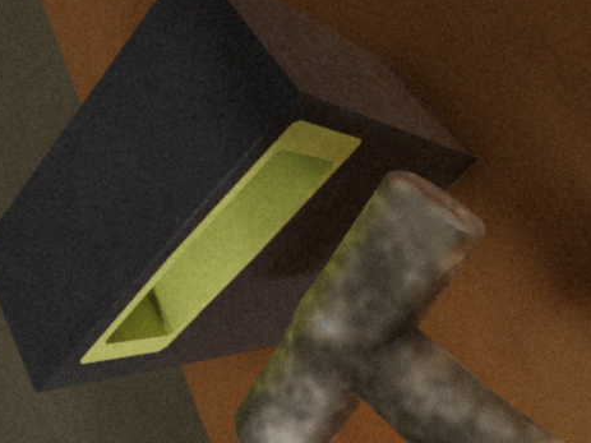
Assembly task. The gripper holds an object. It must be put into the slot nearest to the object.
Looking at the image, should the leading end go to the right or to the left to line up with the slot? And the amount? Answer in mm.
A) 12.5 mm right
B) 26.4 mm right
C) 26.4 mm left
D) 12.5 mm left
D
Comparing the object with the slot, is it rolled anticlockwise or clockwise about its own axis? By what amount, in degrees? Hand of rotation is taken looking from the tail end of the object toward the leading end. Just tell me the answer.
0°
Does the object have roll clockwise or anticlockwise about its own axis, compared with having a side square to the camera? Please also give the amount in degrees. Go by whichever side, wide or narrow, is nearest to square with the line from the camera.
24° anticlockwise
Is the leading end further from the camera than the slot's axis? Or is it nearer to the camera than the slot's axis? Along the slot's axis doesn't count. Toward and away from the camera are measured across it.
Nearer
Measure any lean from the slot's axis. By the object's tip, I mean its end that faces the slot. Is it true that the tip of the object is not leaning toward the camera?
Yes
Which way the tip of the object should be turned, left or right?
It should be turned to the right.
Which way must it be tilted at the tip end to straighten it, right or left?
right
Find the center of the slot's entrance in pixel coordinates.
[217, 255]
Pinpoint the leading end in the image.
[312, 293]
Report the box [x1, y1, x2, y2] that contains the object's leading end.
[234, 166, 402, 404]
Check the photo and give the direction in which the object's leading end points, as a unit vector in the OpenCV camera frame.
[-0.71, -0.58, 0.40]
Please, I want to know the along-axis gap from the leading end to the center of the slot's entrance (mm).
21.4
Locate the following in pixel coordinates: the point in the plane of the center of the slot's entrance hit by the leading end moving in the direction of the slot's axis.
[259, 214]
